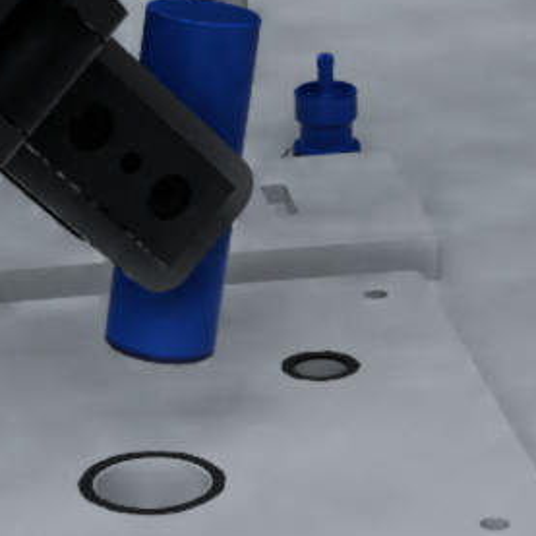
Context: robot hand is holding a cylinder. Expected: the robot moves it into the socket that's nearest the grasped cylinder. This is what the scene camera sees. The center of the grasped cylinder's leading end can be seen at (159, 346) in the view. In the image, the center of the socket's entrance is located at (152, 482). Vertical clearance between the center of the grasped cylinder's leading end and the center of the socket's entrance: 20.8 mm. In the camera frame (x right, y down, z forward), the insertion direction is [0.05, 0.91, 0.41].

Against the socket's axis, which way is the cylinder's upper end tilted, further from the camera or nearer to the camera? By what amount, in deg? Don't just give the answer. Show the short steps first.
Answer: If it were straight, the cylinder would be seen about 68° from end-on
It's seen about 72° from end-on
Its upper end leans 72 - 68 = 4° further from the camera, so its leading end points nearer to the camera
=> 4° further
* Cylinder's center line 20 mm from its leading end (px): (177, 213)
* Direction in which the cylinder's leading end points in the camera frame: [-0.12, 0.93, 0.35]
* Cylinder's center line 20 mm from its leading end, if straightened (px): (154, 215)
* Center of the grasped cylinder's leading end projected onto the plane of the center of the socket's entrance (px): (164, 478)
